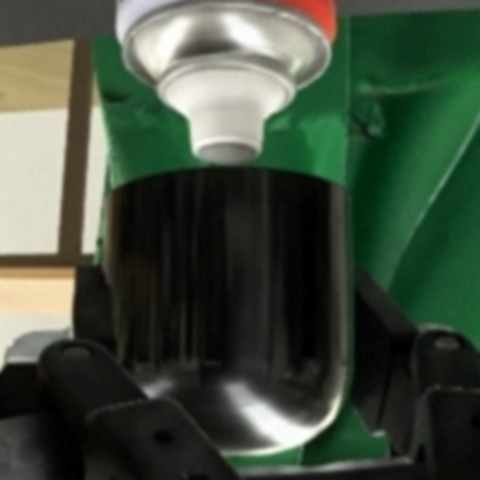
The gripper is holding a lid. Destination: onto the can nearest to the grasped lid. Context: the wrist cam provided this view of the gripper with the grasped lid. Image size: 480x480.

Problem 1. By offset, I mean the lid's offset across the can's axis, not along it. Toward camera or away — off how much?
2.8 mm toward the camera.
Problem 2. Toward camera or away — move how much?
2.8 mm away from the camera.
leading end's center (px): [227, 204]
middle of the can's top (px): [226, 154]
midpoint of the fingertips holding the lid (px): [215, 297]
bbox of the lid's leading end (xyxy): [104, 165, 351, 233]
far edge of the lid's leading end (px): [227, 233]
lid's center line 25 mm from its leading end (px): [227, 320]
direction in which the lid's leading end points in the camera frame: [0.04, -0.96, 0.29]
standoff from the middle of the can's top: 12.7 mm
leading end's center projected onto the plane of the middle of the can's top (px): [228, 149]
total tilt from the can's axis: 1°
